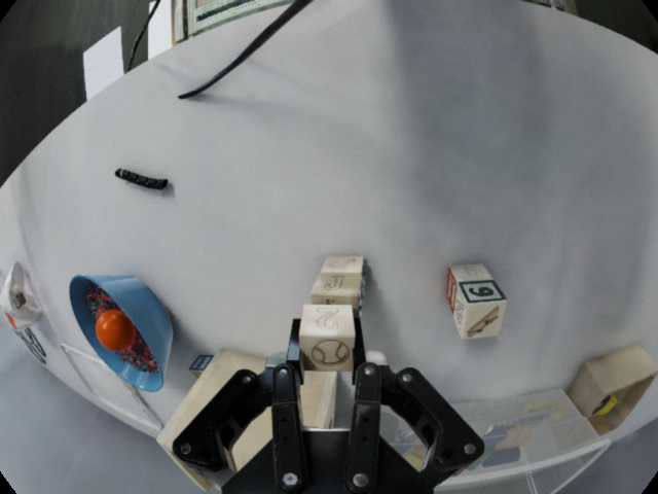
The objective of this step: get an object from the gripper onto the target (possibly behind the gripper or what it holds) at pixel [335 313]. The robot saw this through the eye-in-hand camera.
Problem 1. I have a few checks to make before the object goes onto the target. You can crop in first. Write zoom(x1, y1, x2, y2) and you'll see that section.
zoom(290, 260, 410, 380)
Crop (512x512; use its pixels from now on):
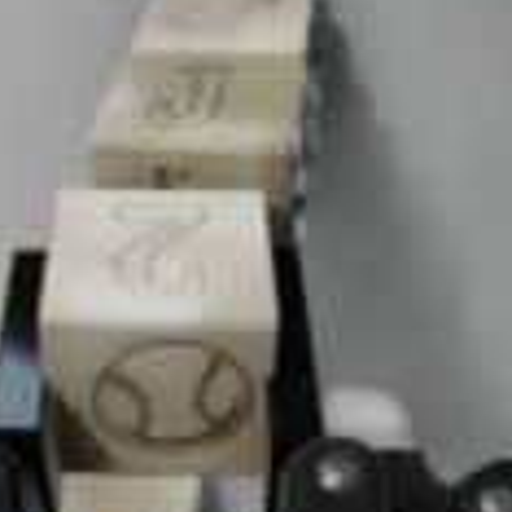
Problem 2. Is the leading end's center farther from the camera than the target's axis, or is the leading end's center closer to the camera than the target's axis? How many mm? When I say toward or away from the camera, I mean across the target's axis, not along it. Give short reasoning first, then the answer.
Leading end at [160, 266], target at [192, 229]
Gap along the axis ≈ 4.7 mm
Pushed straight on, it lands at [165, 248]
Its miss has a component of 26.5 px farther from the camera
Scale that way ≈ 5.17 px/mm
Offset = 26.5 / 5.17 = 5.1 mm
=> 5.1 mm farther
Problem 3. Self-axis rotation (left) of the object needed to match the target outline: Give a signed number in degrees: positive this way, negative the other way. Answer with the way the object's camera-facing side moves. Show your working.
Across its leading end, its midline runs from [60, 264] to [259, 267]
Matched to the target, that would run from [61, 271] to [259, 261]
So it's rolled about 5° right
=> 5
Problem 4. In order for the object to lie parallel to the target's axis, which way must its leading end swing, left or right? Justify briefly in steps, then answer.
Leading end at [160, 266]
30 mm back along its center line: [158, 405]
If it were straight, that would be at [119, 401]
The difference has a component of 38.2 px right
At about 7.63 px/mm, that's 38.2 / 7.63 = 5.0 mm
Its tail end leans asin(5.0 / 30) = 10° that way, so its leading end points left
=> Right
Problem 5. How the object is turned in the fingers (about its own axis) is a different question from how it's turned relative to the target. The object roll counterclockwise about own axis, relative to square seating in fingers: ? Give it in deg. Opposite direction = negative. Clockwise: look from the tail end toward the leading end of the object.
-2
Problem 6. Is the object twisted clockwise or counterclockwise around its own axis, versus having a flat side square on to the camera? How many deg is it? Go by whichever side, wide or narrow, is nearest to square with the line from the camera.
0°
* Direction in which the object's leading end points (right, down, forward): [0.00, -0.38, 0.93]
